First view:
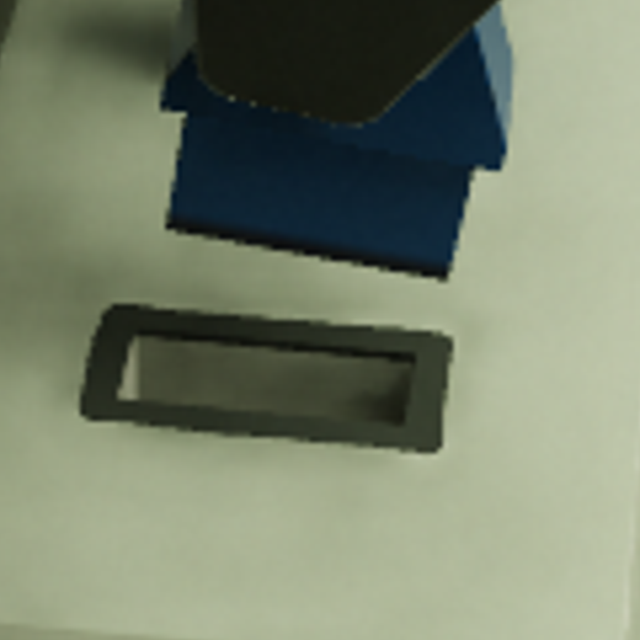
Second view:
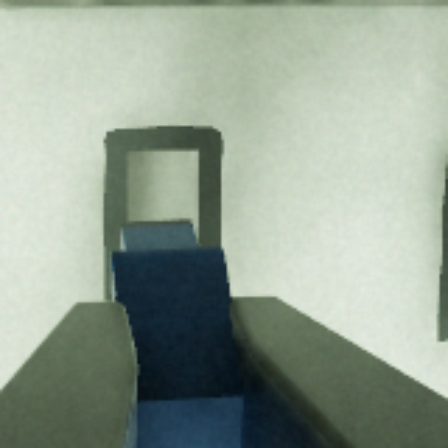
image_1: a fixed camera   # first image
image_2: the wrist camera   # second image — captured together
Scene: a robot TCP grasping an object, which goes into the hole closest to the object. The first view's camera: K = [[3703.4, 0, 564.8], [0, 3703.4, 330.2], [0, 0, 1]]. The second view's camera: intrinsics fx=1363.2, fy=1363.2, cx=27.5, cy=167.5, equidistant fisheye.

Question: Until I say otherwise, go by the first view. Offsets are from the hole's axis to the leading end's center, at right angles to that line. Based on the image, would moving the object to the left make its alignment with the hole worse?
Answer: No

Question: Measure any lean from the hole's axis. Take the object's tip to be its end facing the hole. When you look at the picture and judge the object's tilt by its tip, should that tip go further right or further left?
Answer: The tip should go further right.

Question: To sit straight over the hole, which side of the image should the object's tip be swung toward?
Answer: Right

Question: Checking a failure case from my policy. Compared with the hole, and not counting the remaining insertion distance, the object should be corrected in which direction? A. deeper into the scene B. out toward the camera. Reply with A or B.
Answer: A

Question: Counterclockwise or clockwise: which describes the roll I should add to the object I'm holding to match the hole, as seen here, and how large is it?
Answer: Clockwise, 2°.

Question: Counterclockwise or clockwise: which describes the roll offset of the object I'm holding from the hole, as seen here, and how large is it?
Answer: Counterclockwise, 2°.
